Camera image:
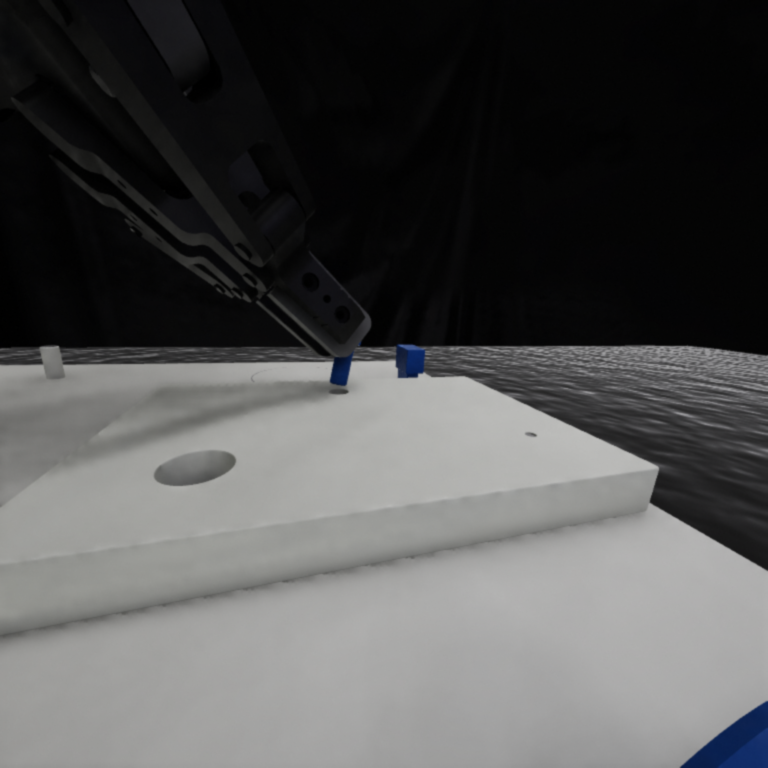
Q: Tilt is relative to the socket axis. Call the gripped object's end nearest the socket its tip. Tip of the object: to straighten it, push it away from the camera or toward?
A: Away
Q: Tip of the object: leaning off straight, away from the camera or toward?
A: Toward
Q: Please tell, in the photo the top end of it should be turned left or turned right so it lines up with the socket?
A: left
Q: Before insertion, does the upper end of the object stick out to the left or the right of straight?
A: right
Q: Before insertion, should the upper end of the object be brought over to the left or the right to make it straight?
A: left
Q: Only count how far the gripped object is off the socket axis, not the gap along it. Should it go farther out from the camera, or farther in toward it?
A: Farther in toward the camera, 4 mm.
